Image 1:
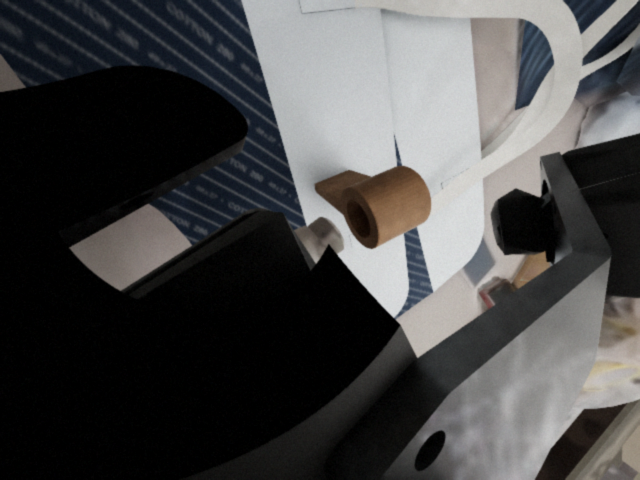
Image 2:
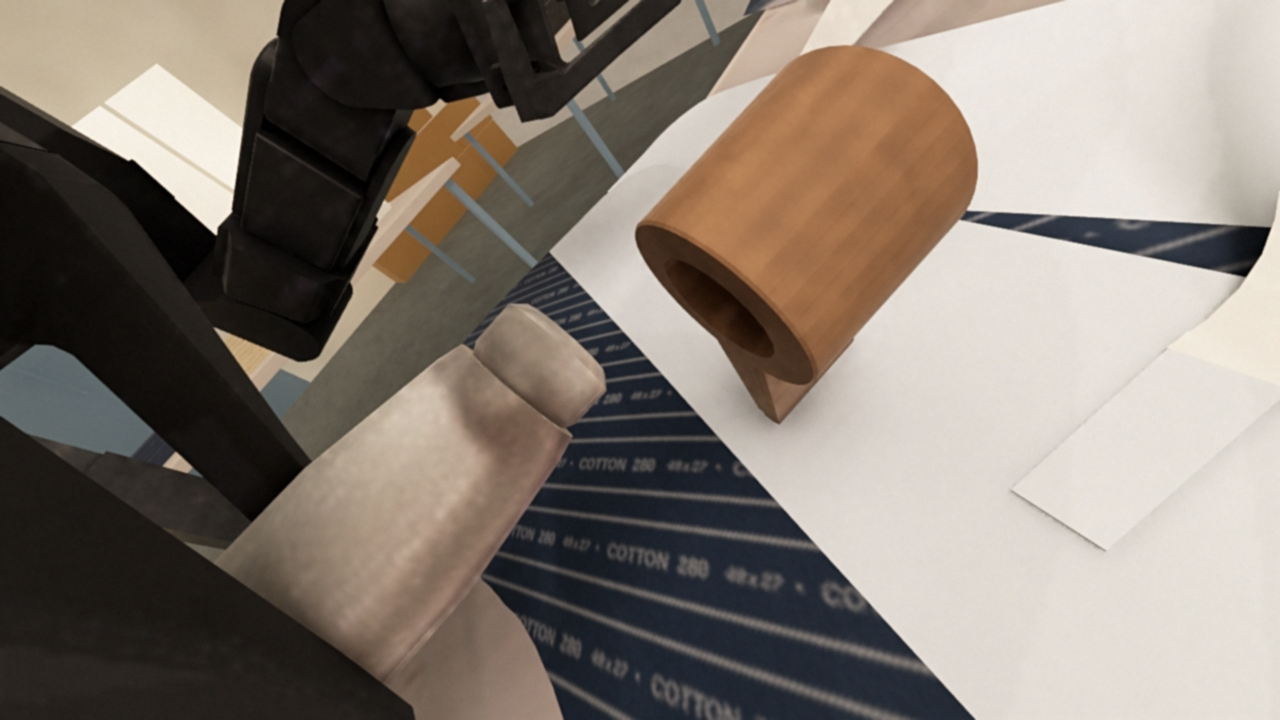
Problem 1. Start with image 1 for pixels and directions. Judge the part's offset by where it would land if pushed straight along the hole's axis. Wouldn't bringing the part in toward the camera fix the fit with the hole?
No

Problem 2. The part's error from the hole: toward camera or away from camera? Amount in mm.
Toward camera, 17.8 mm.

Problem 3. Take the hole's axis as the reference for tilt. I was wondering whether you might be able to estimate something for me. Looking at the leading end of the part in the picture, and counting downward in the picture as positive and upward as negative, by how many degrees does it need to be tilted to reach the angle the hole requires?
+10°
